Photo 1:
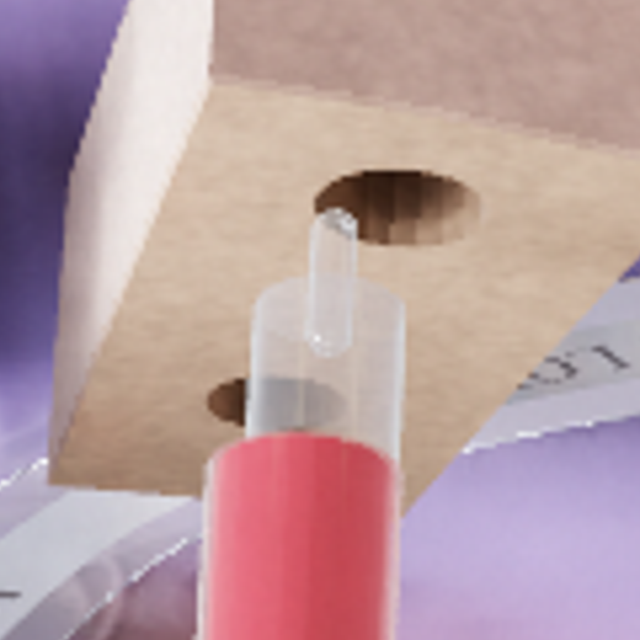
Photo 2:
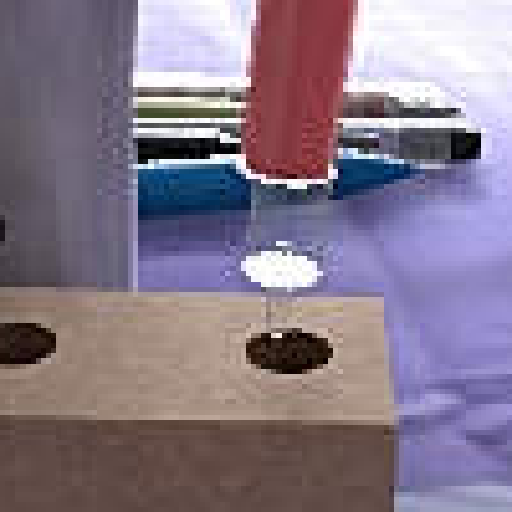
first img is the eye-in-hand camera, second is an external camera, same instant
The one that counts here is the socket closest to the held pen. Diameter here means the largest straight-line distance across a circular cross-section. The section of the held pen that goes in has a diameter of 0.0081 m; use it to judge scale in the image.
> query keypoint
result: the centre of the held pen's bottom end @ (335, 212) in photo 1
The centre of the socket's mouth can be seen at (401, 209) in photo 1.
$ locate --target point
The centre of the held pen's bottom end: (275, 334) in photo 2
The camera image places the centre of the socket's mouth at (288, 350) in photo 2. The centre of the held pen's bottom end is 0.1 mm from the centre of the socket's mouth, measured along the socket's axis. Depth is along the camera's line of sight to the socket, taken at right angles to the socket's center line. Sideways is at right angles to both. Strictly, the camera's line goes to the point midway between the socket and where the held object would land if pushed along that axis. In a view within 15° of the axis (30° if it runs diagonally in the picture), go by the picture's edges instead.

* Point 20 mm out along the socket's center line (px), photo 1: (387, 494)
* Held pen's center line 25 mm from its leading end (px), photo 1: (318, 561)
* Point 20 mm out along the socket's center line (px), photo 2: (293, 173)
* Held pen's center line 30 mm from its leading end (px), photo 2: (307, 65)
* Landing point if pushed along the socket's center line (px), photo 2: (275, 335)
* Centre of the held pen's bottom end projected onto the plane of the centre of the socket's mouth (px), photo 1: (335, 211)

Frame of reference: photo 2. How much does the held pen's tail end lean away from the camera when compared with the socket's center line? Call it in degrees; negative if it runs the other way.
1

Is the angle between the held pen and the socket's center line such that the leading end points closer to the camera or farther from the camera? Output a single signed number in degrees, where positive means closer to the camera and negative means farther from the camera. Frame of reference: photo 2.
1

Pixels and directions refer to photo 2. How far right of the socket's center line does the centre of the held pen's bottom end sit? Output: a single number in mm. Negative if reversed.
-1.4

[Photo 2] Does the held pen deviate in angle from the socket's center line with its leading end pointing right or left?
Left

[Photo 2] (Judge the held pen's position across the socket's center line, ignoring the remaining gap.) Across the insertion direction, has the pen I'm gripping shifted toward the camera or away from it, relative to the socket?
It has shifted away from the camera.

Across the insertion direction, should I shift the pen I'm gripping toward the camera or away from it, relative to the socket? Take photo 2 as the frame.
I should shift it toward the camera.
